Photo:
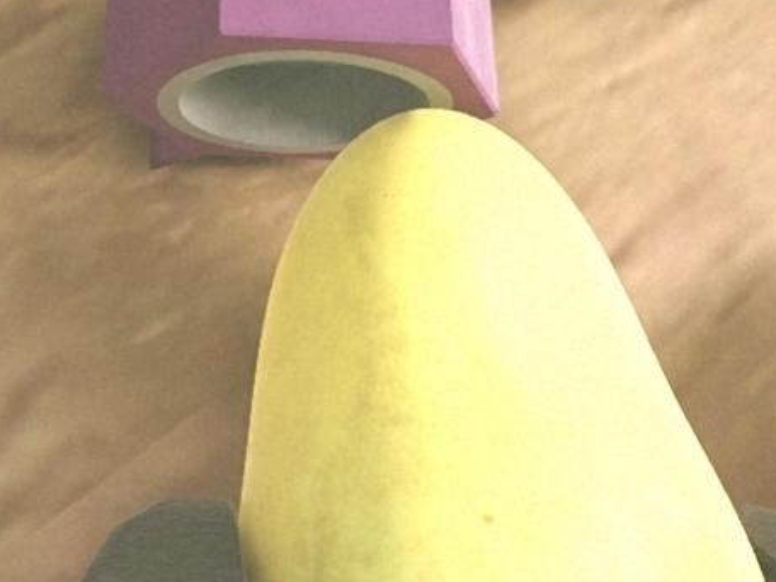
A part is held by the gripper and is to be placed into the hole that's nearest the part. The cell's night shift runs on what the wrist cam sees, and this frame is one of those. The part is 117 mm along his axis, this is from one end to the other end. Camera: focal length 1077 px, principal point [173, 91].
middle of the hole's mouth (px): [302, 107]
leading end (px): [425, 116]
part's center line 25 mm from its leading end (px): [438, 291]
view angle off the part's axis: 67°
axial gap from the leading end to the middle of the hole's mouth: 2.6 mm
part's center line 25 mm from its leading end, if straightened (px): [436, 293]
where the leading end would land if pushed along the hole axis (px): [424, 99]

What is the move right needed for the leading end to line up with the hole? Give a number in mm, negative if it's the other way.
-17.4

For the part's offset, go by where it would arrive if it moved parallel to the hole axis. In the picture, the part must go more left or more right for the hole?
More left

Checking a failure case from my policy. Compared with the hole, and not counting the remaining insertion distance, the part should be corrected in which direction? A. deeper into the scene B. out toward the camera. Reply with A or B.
A

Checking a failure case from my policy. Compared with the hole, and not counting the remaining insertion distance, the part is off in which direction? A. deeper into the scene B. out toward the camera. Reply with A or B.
B

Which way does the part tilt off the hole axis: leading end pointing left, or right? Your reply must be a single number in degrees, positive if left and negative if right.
1

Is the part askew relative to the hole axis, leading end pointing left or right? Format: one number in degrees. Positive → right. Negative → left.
-1

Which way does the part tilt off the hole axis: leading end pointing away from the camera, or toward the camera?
away

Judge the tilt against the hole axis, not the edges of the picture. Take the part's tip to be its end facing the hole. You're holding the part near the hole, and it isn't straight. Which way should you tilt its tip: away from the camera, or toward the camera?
toward
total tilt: 3°
